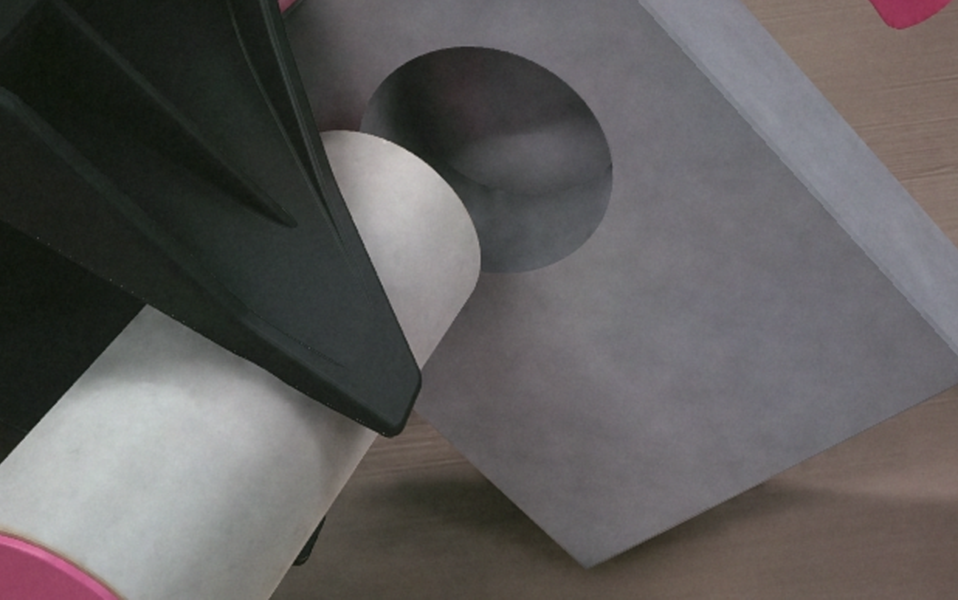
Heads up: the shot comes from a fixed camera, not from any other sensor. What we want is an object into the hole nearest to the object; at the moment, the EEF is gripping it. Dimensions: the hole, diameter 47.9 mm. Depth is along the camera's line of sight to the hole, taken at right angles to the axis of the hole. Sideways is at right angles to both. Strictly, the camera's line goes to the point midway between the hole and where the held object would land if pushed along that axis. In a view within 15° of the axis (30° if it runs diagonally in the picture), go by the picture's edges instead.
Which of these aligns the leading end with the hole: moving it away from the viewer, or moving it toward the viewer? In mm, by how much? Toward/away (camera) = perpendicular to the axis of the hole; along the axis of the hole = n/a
toward, 16.9 mm

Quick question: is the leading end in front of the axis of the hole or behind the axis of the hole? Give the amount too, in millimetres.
behind, 16.9 mm

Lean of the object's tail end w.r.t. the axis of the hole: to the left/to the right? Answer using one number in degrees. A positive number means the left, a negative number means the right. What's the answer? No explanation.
7

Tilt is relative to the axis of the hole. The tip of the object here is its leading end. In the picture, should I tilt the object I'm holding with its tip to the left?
Yes

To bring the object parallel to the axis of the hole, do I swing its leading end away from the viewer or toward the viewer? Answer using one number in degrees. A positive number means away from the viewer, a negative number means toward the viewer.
8

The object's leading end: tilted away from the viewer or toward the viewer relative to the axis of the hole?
toward

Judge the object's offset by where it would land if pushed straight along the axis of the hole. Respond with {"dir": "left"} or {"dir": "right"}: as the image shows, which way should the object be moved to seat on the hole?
{"dir": "right"}

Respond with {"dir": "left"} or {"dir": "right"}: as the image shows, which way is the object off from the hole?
{"dir": "left"}
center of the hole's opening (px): [483, 165]
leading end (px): [377, 225]
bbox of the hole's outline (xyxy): [359, 46, 612, 272]
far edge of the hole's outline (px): [435, 256]
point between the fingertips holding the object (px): [358, 479]
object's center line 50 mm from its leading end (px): [239, 402]
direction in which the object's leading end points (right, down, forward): [0.40, -0.60, 0.69]
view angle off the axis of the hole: 34°
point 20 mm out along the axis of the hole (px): [456, 224]
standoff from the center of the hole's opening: 8.6 mm
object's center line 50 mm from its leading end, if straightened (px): [284, 395]
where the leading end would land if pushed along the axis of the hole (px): [390, 201]
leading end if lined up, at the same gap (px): [472, 189]
